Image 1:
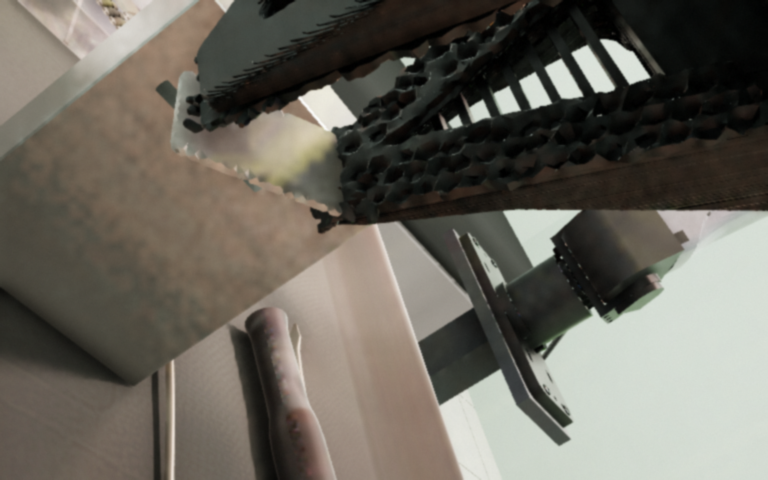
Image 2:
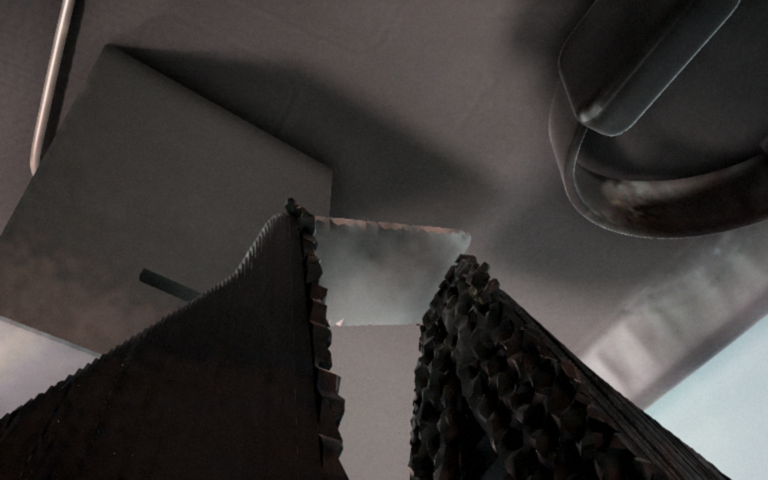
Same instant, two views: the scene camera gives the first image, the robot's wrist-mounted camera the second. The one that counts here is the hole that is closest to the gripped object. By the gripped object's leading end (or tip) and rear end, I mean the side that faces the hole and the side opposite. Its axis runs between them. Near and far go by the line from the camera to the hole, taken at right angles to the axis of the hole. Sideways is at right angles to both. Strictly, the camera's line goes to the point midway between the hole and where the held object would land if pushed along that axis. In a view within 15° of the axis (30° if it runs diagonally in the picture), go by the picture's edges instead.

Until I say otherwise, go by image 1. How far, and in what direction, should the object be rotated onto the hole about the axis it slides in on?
22 degrees clockwise
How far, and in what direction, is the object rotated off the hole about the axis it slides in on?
22 degrees counterclockwise
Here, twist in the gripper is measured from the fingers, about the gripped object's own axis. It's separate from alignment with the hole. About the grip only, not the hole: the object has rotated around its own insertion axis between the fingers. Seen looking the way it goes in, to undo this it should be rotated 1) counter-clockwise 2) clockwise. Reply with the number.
2
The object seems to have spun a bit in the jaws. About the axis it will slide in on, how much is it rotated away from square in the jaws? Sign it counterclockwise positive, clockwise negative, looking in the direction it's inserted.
25°
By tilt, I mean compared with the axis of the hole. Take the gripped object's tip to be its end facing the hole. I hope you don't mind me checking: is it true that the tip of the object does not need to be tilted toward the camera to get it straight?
Yes
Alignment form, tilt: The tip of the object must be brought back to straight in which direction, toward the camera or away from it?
The tip must be brought back 16° away from the camera.
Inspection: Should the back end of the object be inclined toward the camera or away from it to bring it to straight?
The back end should be inclined 16° toward the camera.
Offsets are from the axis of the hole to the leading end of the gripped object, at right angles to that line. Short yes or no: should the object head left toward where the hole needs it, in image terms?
Yes
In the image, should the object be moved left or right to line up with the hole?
Left
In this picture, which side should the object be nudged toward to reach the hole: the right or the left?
It should be nudged toward the left.
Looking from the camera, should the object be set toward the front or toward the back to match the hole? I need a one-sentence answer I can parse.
It should be set toward the back.
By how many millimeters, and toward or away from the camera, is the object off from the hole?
22.4 mm toward the camera.
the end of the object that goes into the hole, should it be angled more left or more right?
right
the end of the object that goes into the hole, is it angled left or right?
left
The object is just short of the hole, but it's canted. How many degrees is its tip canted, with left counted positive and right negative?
+2°
